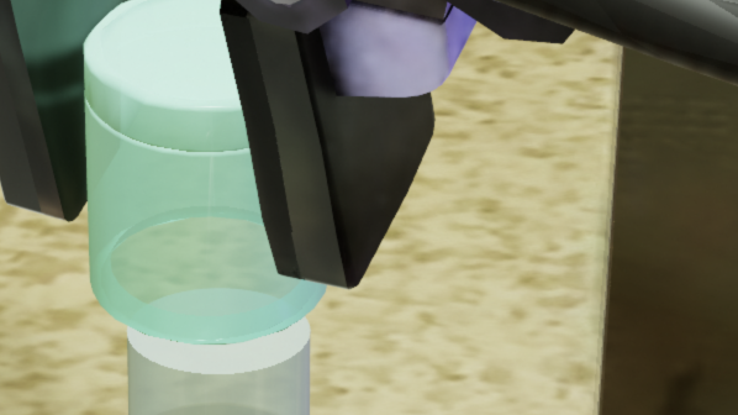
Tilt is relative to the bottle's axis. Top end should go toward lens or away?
away
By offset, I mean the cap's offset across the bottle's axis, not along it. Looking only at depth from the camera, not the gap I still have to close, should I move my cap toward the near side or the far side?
Toward the far side.
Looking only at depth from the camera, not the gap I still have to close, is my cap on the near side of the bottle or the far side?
It's on the near side.
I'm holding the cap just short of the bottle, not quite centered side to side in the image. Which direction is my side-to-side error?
Leftward.
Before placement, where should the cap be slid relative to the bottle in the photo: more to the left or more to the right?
It should be slid more to the right.
